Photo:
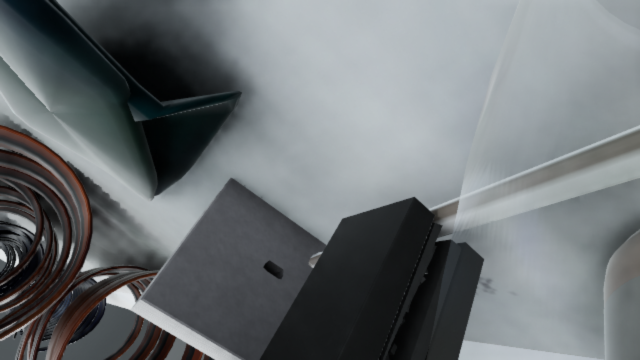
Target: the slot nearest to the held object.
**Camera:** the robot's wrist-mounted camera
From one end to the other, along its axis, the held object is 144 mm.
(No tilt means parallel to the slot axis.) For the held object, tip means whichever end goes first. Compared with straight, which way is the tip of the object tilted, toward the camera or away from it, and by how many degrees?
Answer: Toward the camera, 6°
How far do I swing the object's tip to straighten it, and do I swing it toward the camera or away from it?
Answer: 6°, away from the camera
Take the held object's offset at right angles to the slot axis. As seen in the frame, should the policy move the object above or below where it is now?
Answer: Above
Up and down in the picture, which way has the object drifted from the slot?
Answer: Down
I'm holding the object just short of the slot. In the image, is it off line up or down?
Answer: down
